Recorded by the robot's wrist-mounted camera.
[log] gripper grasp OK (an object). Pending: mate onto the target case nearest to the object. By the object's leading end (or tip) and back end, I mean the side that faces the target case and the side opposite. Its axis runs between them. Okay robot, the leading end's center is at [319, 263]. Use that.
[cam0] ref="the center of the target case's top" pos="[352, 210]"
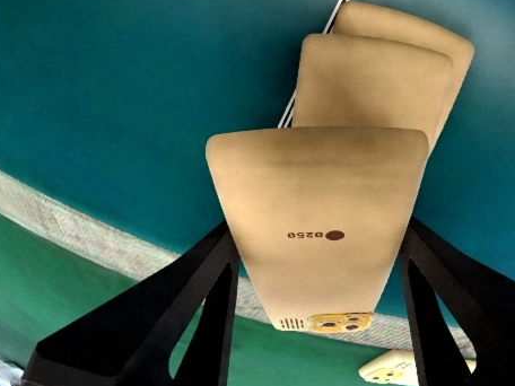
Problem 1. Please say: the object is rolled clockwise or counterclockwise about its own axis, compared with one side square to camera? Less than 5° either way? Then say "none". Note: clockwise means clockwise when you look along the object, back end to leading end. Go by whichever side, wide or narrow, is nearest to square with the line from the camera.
none
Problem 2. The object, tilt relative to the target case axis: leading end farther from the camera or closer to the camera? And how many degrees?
14° closer
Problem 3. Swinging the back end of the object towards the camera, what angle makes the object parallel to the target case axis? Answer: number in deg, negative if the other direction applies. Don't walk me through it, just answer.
14
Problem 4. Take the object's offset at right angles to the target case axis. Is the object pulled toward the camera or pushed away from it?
pushed
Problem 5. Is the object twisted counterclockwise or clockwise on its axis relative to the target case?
Counterclockwise
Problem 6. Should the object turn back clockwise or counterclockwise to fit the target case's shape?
clockwise
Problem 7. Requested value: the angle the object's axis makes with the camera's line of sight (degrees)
63
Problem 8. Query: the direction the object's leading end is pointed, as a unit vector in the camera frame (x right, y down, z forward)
[-0.02, -0.71, 0.70]
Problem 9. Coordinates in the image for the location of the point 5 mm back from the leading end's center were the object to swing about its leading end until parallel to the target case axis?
[319, 273]
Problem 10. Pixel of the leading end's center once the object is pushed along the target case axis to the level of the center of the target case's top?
[318, 225]
